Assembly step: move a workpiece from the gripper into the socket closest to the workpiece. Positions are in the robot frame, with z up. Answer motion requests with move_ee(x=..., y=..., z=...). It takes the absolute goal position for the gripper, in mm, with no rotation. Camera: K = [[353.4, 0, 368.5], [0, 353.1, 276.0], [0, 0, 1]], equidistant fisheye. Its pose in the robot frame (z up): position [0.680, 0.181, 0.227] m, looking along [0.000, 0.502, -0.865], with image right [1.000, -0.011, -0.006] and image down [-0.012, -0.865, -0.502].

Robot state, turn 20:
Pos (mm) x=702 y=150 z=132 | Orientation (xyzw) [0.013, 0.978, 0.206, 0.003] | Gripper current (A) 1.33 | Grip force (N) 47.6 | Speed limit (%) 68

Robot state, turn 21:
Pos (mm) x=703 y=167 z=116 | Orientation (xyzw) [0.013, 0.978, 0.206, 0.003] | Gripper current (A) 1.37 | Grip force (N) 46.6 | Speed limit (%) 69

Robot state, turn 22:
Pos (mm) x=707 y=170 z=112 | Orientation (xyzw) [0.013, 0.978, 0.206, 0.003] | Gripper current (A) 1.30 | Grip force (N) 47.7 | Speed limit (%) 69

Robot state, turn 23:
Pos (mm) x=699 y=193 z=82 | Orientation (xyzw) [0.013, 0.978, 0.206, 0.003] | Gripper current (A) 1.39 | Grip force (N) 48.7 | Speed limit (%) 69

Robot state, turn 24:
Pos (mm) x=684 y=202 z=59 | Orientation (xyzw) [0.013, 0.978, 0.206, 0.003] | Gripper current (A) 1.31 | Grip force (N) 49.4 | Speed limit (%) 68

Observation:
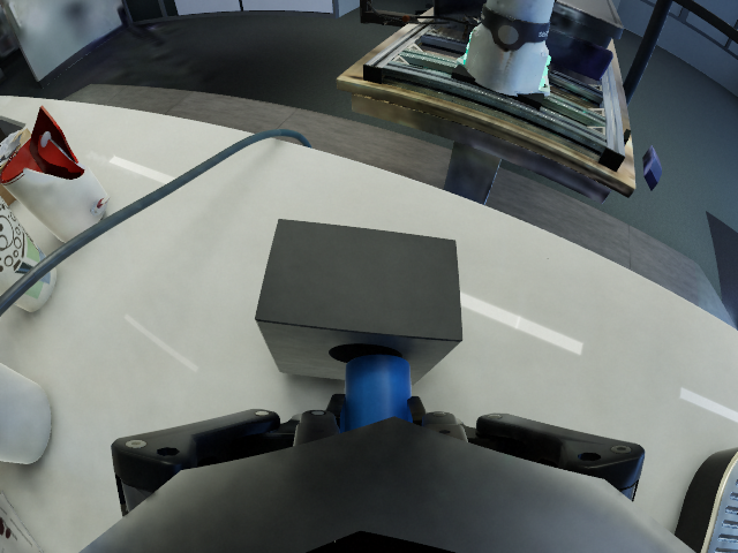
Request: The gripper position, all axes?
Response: x=684 y=202 z=59
